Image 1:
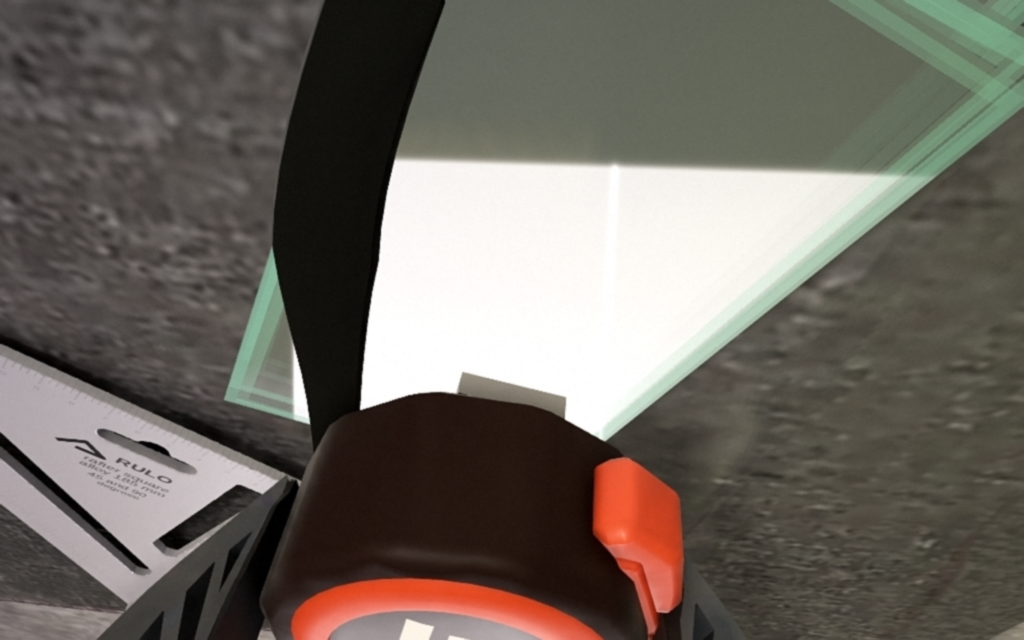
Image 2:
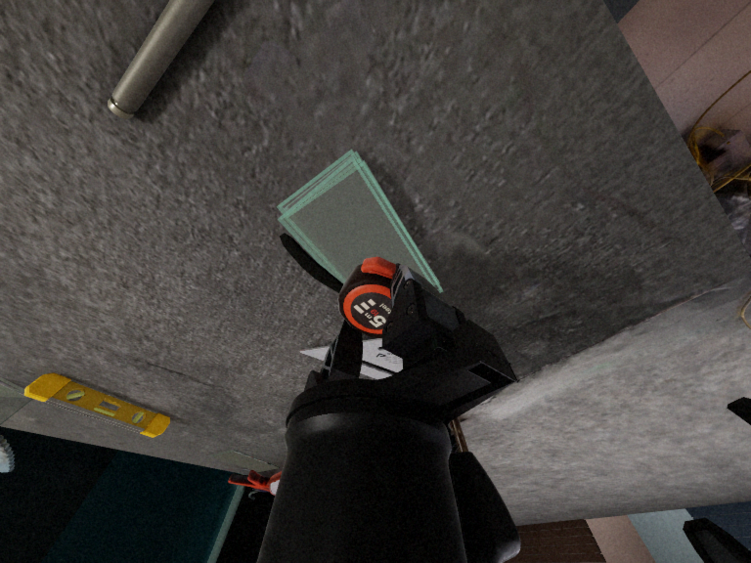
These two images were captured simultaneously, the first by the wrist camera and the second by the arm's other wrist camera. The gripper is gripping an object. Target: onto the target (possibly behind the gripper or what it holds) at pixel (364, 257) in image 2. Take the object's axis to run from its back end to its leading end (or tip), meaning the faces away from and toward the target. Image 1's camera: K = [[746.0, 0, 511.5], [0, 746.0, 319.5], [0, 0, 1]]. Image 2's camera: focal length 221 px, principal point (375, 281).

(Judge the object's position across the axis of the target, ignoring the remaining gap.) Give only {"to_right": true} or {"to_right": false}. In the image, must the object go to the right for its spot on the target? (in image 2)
{"to_right": true}

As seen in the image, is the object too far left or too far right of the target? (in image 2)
Too far left

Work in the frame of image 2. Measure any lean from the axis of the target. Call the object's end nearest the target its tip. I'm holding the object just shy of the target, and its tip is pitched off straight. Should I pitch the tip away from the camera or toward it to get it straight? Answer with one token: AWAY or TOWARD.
TOWARD

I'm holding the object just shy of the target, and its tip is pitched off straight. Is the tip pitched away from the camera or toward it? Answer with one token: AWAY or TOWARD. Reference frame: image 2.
AWAY

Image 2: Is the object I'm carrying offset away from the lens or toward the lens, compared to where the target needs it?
It's offset away from the lens.

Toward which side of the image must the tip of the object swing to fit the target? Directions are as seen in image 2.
Left

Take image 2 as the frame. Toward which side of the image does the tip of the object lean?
Right

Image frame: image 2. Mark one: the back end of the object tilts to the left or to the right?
left
